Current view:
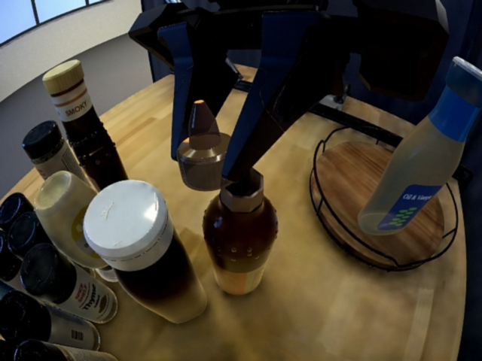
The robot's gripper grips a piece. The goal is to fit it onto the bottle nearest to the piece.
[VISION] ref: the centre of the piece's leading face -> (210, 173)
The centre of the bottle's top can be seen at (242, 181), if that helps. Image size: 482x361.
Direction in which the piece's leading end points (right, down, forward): [0.07, 0.79, 0.61]
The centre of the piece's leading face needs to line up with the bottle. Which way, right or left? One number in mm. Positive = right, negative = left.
+16.6
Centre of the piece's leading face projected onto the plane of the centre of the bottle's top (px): (211, 182)
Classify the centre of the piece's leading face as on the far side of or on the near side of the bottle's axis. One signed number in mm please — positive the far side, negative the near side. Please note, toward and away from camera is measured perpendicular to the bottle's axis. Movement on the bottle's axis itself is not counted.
-0.2
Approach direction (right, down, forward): [-0.02, 0.66, 0.75]
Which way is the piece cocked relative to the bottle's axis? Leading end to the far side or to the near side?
Near side
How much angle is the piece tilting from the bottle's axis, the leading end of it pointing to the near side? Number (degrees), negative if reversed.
+11
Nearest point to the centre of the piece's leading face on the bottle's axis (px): (242, 171)
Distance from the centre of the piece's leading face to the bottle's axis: 16.6 mm
